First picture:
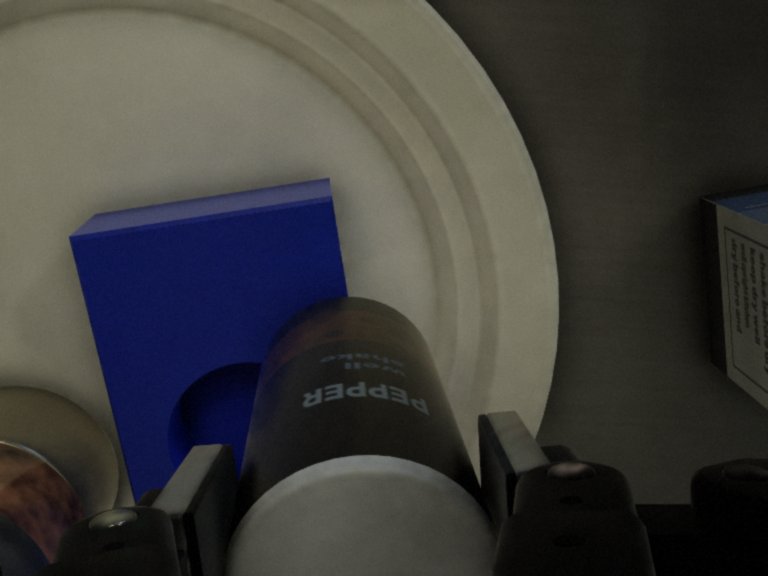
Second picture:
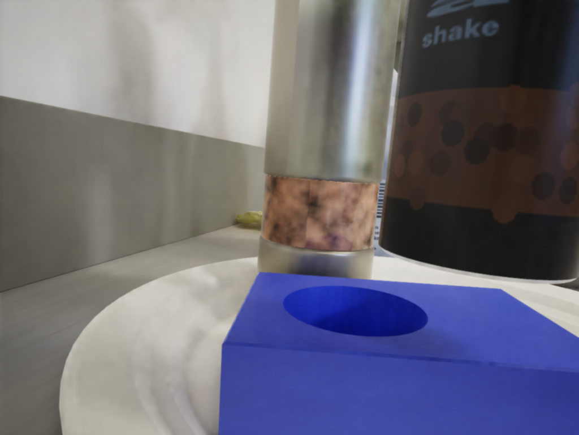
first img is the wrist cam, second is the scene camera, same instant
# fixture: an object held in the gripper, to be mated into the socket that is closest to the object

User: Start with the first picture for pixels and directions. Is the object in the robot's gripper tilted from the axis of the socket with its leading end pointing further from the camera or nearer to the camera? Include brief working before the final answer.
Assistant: If it were straight, the object would be seen about 22° from end-on
It's seen about 20° from end-on
Its back end leans 22 - 20 = 2° nearer to the camera, so its leading end points further from the camera
Final answer: Further
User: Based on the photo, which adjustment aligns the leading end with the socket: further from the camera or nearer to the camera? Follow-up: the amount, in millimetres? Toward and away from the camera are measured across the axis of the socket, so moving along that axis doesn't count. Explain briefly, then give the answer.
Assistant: The first picture: leading end at [347, 379], socket at [250, 439]
The second picture: leading end at [469, 258], socket at [353, 306]
Let g be the gap along the axis, d the offset away from the first picture's camera, and s the offset to the right in the first picture
s ≈ 22.8 mm
In the first picture it looks -16.0 mm out along the axis: 0.43 g + 0.9 d - 0.1 s = -16.0
In the second picture it looks 13.2 mm out along the axis: 0.95 g + 0.02 d - 0.32 s = 13.2
Solving: g = 22.1 mm, d = -25.8 mm
Final answer: Further, 25.8 mm
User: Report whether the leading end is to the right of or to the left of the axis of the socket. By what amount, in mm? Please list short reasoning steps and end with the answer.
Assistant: Leading end at [347, 379], socket at [250, 439]
Gap along the axis ≈ 22.3 mm
Pushed straight in, it lands at [344, 347]
Its miss has a component of 90.1 px to the right
Scale that way ≈ 3.95 px/mm
Offset = 90.1 / 3.95 = 22.8 mm
Final answer: Right, 22.8 mm
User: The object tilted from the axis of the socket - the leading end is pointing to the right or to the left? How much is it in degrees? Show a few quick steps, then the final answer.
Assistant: Leading end at [347, 379]
50 mm back along its center line: [355, 477]
If it were straight, that would be at [359, 485]
The difference has a component of 3.6 px to the left
At about 5.69 px/mm, that's 3.6 / 5.69 = 0.6 mm
Its back end leans asin(0.6 / 50) = 1° that way, so its leading end points to the right
Final answer: Right, 1 deg
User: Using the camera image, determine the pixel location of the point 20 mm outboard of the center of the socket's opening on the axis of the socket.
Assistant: [245, 476]
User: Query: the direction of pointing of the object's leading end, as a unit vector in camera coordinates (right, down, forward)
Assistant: [-0.07, -0.25, 0.97]
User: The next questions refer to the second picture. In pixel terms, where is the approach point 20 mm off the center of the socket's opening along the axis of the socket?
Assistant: [358, 240]
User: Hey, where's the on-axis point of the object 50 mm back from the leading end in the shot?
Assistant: [503, 21]
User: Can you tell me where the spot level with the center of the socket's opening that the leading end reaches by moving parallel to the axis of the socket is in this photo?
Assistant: [458, 354]
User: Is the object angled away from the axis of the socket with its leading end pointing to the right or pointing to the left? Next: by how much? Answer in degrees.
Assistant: Left, 2 deg
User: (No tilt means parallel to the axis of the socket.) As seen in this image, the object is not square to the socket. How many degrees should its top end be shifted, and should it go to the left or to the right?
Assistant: 2 degrees, to the left
